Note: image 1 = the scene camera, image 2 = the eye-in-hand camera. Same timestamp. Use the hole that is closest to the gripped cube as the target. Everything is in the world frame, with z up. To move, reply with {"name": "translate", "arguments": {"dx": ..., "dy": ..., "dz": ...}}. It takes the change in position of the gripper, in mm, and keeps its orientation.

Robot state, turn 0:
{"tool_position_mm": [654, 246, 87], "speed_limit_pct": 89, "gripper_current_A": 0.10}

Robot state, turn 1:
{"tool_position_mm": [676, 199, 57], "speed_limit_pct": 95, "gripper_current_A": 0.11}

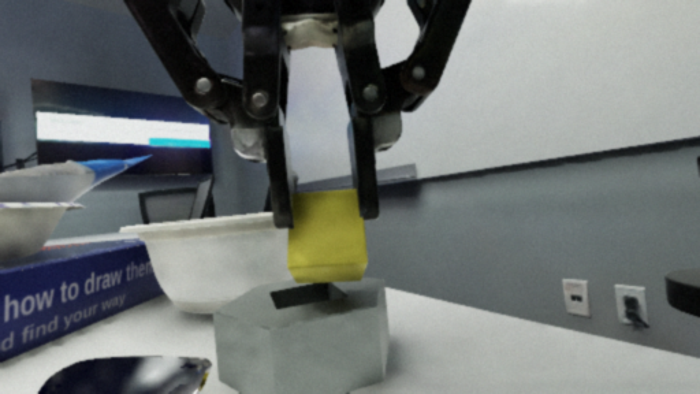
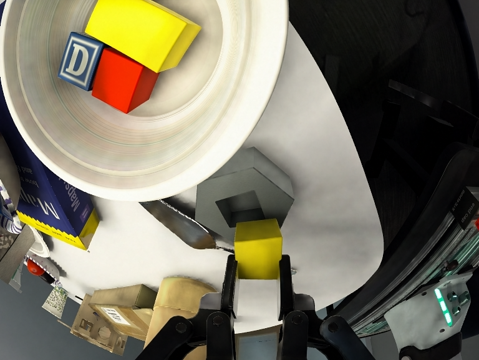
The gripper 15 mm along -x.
{"name": "translate", "arguments": {"dx": -15, "dy": 0, "dz": 0}}
